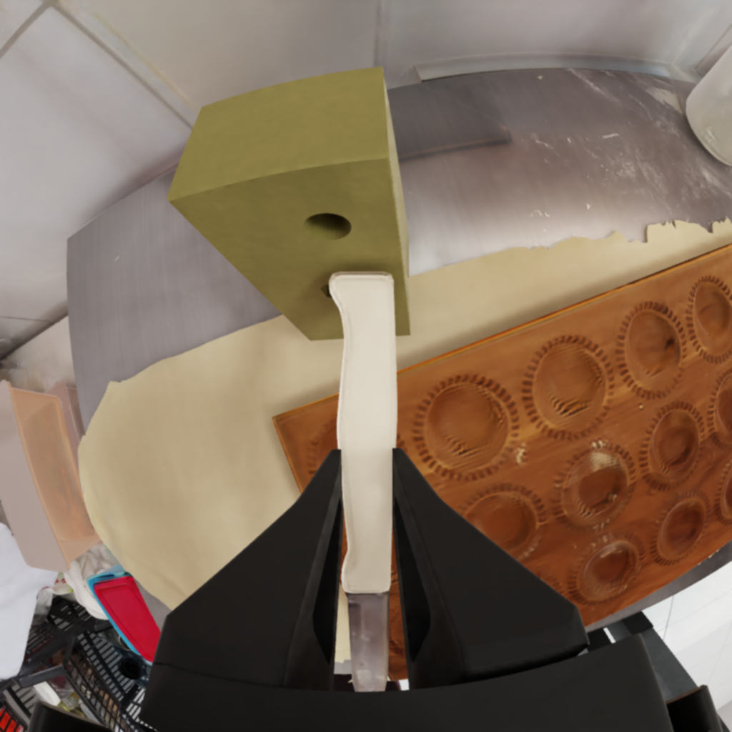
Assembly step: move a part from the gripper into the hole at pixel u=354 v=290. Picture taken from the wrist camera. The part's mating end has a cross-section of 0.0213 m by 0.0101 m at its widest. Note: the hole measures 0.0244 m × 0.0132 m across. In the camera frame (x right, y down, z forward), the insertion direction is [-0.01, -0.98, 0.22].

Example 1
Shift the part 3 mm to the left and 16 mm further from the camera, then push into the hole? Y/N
No. Swing the part's tail end 8° nearer to the camera, pivoting on its leading end. Turn it 10° anticlockwise, as seen from its tail end. Then make that move, and push it straight in.
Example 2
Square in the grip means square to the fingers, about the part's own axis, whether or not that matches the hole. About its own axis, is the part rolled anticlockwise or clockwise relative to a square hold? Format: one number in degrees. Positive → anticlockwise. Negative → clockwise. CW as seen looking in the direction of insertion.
-1
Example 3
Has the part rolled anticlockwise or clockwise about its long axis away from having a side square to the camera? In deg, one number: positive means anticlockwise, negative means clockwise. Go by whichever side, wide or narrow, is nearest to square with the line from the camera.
-1
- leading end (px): (362, 274)
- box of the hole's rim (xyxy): [320, 280, 388, 298]
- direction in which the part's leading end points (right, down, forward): [0.00, -1.00, 0.09]
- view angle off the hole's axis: 65°
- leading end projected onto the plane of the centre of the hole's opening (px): (362, 269)
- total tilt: 8°
